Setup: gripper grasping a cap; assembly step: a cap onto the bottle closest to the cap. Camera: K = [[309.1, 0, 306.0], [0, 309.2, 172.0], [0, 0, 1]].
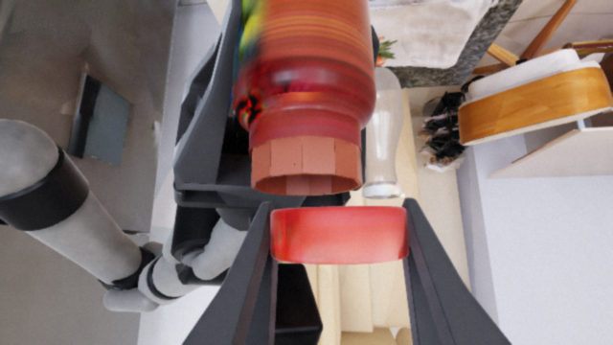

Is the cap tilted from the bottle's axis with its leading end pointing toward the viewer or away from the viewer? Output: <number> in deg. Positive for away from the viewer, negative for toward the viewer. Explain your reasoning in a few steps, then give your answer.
If it were straight, the cap would be seen about 83° from end-on
It's seen about 88° from end-on
Its rear end leans 88 - 83 = 5° away from the viewer, so its leading end points toward the viewer
=> -5
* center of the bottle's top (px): (306, 186)
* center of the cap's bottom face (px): (337, 208)
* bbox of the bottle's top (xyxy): [250, 173, 361, 196]
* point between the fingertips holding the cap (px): (336, 206)
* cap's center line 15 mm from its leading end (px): (338, 252)
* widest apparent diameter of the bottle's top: 111 px
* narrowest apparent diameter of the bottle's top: 23 px
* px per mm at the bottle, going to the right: 2.7
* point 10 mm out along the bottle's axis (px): (306, 213)
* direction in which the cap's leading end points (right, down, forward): [-0.02, -0.99, 0.15]
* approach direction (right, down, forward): [-0.01, -0.97, 0.25]
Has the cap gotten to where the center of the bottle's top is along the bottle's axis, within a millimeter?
no
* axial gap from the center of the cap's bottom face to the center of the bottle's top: 8.6 mm
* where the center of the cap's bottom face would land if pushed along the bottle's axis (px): (336, 184)
